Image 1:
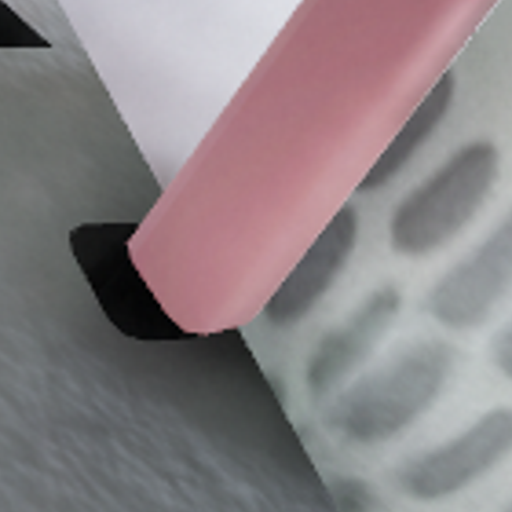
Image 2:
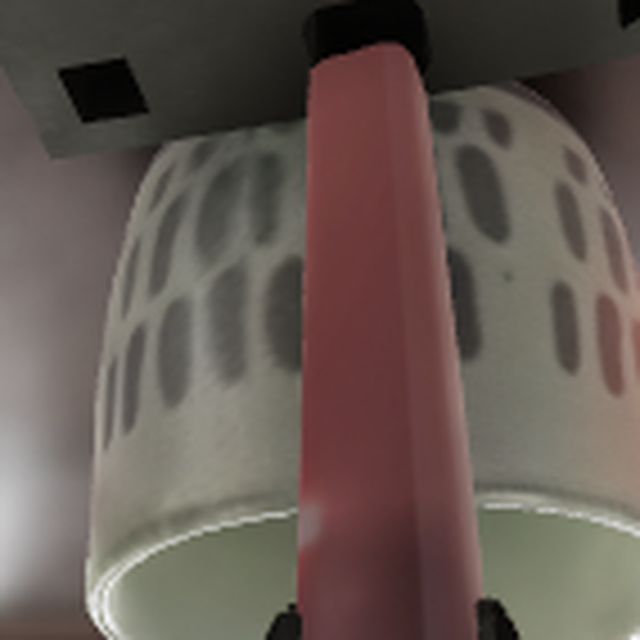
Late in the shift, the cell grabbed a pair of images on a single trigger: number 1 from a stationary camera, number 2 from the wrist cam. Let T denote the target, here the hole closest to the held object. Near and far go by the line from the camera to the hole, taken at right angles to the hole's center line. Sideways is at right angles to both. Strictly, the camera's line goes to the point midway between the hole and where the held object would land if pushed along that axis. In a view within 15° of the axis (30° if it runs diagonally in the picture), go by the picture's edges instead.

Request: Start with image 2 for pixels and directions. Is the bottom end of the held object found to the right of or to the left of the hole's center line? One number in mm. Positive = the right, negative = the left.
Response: 0
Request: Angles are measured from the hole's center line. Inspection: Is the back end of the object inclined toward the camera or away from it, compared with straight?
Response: The back end is inclined 6° toward the camera.
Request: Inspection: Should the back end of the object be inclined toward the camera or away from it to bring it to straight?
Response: The back end should be inclined 6° away from the camera.
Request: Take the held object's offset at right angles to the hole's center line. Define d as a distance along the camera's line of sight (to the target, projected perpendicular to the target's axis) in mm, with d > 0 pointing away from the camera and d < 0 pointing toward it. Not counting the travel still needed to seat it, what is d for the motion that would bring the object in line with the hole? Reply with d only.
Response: -7
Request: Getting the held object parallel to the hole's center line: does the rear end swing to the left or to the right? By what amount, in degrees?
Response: 0°
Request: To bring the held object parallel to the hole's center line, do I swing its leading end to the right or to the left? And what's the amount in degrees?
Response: 0°
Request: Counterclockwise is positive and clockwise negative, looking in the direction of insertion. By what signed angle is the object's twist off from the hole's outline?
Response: +6°
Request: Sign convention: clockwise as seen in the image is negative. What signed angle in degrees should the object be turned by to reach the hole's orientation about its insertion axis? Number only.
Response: -6
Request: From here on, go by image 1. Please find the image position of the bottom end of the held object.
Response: (193, 278)
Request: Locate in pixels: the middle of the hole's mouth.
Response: (138, 281)
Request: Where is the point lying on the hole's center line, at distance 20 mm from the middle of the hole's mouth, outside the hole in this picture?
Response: (223, 184)
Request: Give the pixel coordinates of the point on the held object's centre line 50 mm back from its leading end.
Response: (382, 23)
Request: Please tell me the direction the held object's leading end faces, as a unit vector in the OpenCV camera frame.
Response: [-0.40, 0.61, 0.68]
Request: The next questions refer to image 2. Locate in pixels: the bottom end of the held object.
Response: (367, 89)
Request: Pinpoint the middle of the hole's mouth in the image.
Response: (367, 44)
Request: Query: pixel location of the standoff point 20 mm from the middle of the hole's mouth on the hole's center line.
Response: (373, 135)
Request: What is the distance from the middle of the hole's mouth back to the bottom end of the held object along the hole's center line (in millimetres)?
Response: 2 mm
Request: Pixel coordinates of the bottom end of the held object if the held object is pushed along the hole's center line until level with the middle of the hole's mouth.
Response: (367, 79)
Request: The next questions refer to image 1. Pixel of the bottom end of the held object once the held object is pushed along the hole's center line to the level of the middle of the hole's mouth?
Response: (183, 289)
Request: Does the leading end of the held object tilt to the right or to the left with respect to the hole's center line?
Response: Right
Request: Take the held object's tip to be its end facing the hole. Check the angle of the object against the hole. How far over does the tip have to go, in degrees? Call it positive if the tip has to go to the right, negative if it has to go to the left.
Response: -4°
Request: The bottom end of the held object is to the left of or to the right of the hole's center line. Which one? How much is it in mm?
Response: Right, 5 mm
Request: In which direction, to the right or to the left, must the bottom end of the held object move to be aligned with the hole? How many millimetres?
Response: Left, 5 mm
